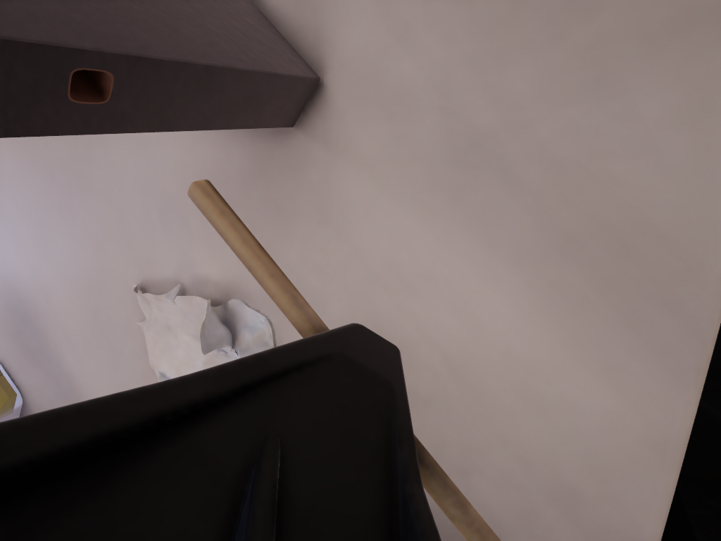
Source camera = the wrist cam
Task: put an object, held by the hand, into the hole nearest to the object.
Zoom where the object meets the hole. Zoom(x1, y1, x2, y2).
zoom(0, 0, 340, 340)
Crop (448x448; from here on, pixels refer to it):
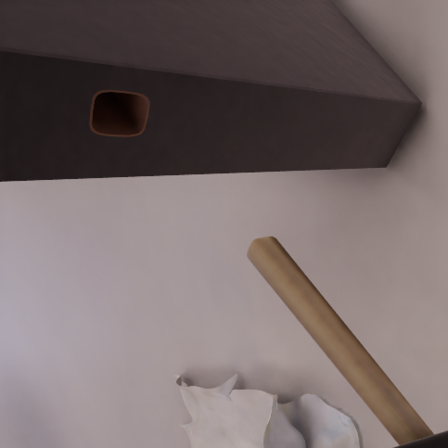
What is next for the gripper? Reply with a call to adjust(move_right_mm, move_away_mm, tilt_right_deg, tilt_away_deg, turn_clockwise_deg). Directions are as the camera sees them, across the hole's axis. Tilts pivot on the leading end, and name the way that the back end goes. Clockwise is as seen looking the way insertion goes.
adjust(-4.1, 0.2, 0, -2, 0)
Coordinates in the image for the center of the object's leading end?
x=260, y=246
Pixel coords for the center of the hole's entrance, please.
x=120, y=114
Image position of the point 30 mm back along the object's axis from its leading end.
x=384, y=400
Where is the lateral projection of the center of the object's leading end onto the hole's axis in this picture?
x=236, y=261
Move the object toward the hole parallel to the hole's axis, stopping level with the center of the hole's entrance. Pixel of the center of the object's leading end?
x=143, y=100
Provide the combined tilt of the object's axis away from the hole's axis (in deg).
2°
